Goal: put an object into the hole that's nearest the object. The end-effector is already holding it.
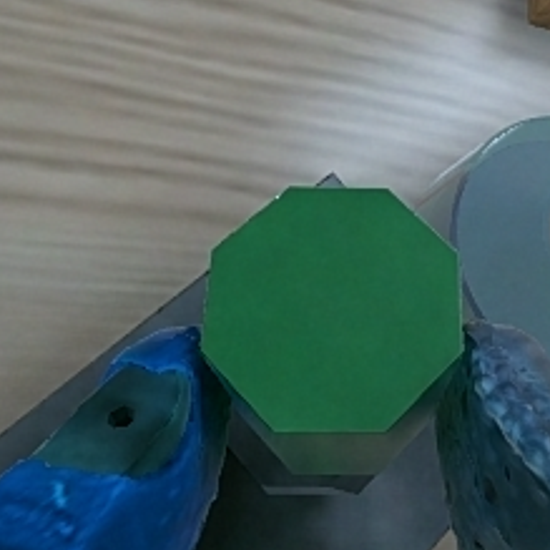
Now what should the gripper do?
Swing the object's rear end 16.8 degrees to the right and 10.2 degrees toward the bottom of the picture, pivoting on its leading end. Then push it straight in.
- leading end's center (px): (339, 373)
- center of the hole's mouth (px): (321, 379)
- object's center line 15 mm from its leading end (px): (337, 339)
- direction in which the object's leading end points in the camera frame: [-0.06, 0.47, 0.88]
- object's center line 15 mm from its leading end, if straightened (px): (377, 364)
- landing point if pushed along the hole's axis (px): (321, 377)
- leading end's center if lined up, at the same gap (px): (339, 375)
